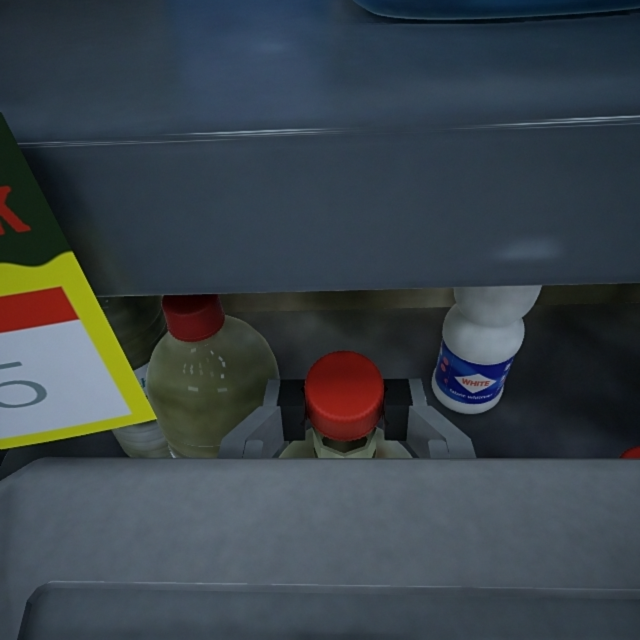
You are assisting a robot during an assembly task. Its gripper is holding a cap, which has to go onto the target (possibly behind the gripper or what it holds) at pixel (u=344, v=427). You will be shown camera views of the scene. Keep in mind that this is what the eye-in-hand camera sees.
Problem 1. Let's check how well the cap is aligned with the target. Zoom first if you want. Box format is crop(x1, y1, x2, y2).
crop(260, 340, 420, 500)
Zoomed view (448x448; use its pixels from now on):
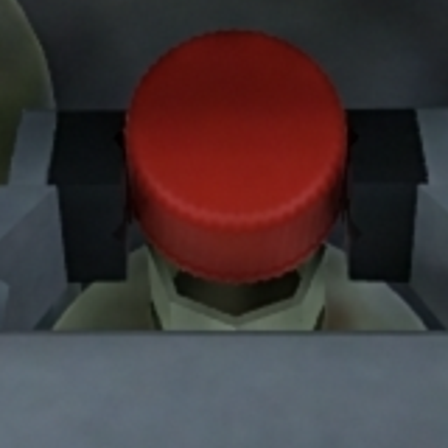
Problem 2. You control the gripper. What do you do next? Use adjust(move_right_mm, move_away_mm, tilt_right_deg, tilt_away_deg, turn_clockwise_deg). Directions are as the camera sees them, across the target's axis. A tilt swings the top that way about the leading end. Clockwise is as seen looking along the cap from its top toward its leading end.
adjust(0.1, -6.7, 0, 13, 0)
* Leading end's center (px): [235, 178]
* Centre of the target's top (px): [237, 246]
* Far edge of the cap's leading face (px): [234, 80]
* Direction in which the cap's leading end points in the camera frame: [0.05, 0.54, 0.84]
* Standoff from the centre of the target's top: 6.8 mm
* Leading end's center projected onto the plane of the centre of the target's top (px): [236, 206]
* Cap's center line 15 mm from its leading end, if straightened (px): [234, 112]
